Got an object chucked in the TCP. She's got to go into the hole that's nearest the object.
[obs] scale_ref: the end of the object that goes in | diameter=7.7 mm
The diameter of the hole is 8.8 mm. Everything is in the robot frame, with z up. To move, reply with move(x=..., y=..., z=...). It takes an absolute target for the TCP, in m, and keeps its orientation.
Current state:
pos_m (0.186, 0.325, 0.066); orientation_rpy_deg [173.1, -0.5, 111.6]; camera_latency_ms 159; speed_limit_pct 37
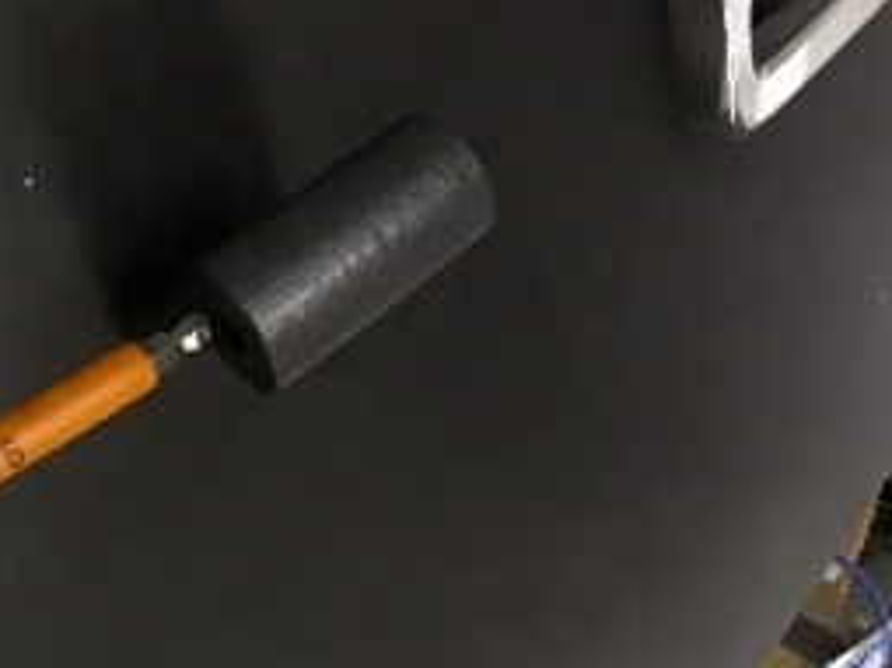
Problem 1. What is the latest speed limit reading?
37%
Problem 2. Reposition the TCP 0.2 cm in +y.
move(x=0.186, y=0.327, z=0.066)
